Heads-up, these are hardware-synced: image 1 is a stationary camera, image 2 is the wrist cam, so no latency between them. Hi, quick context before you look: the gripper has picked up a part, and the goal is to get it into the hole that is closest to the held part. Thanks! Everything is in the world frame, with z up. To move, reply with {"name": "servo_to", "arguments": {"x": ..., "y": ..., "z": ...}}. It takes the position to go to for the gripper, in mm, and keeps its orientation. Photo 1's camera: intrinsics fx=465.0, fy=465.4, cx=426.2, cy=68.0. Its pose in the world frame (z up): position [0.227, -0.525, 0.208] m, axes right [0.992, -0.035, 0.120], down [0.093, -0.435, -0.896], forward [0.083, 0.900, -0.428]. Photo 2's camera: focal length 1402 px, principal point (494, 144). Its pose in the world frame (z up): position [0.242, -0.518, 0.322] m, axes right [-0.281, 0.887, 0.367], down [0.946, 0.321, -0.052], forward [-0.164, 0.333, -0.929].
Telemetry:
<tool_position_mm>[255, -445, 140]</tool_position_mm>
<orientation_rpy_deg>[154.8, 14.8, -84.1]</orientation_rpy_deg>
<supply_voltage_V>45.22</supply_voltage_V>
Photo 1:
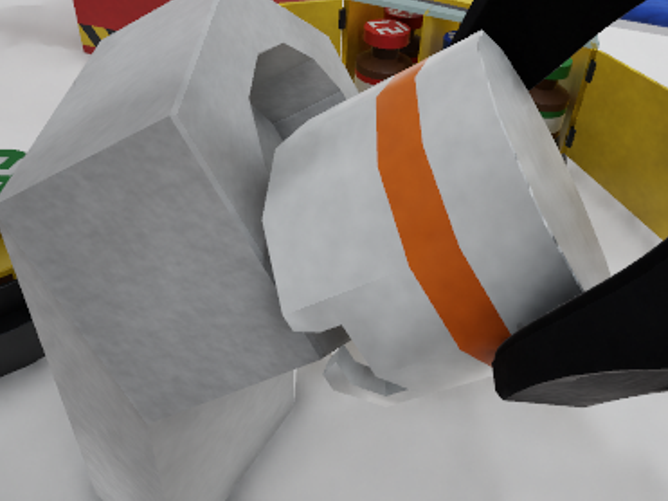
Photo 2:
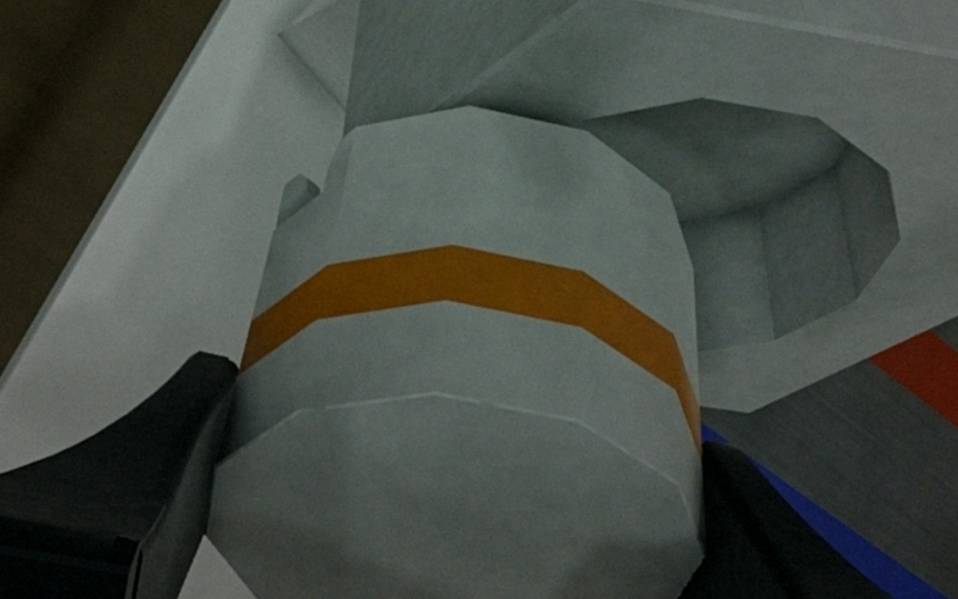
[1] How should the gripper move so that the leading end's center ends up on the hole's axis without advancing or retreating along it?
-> {"name": "servo_to", "arguments": {"x": 248, "y": -415, "z": 150}}
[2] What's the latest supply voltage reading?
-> 45.22 V
